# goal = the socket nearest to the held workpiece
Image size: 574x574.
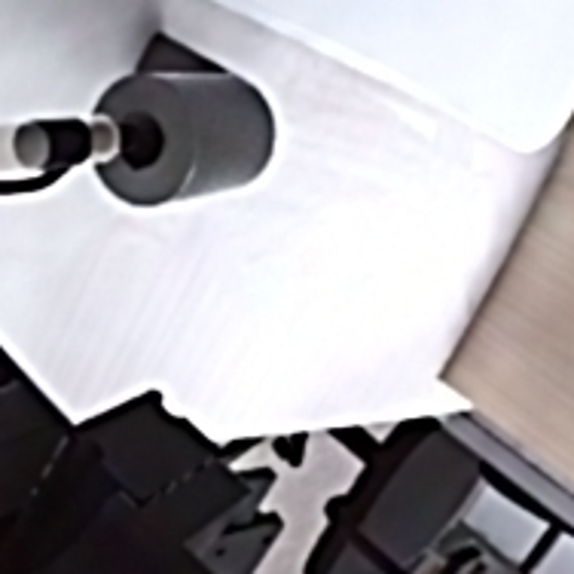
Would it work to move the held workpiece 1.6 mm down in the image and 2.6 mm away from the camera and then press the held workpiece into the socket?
Yes. It's already straight, so go ahead.
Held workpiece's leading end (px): (128, 135)
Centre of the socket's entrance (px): (139, 141)
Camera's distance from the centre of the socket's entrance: 21.1 cm
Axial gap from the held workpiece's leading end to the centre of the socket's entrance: 7.7 mm
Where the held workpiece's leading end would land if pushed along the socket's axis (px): (147, 133)
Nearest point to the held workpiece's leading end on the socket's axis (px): (120, 143)
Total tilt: 1.2 deg
